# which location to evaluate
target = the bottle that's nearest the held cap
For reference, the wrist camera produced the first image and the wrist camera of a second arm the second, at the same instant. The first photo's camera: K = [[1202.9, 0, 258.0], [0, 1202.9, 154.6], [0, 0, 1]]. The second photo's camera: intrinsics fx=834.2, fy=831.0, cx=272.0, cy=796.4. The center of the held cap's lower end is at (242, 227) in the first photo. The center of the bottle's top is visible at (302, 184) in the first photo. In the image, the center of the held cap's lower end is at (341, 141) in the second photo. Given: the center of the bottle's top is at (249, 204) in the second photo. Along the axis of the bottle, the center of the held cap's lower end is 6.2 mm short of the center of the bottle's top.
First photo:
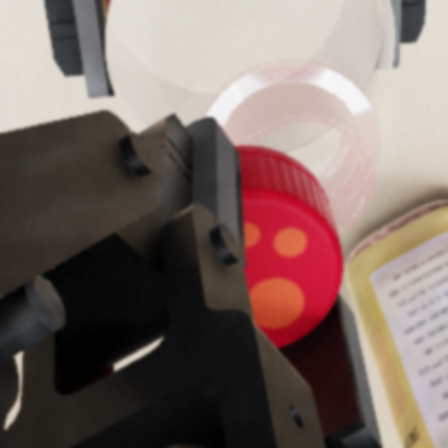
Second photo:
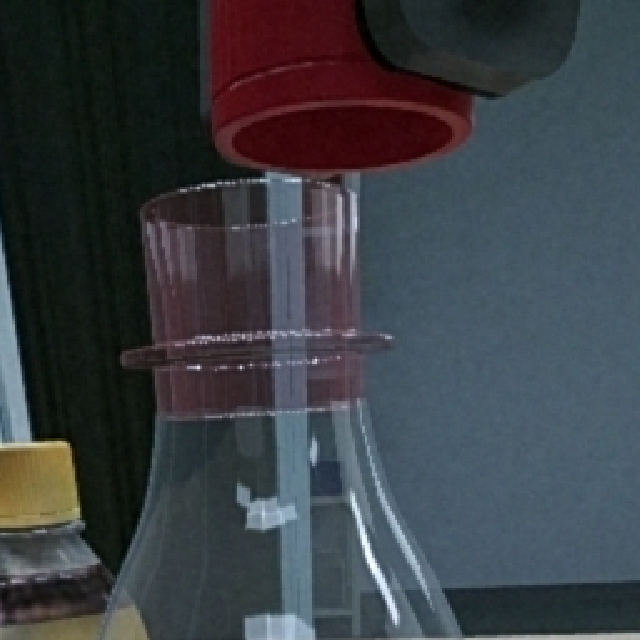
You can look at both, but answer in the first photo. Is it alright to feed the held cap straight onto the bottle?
No. Move the held cap 11.3 mm right and 1.7 mm closer to the camera. Then guide it straight on.
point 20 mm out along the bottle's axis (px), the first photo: (320, 240)
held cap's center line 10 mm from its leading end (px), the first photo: (246, 257)
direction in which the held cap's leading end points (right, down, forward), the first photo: [-0.08, -0.41, 0.91]
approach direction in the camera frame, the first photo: [-0.11, -0.40, 0.91]
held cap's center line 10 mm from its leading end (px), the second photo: (343, 28)
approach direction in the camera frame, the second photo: [0.04, 0.90, 0.42]
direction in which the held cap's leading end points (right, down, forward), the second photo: [0.02, 0.91, 0.42]
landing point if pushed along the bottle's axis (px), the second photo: (342, 206)
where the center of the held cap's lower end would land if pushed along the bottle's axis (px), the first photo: (238, 210)
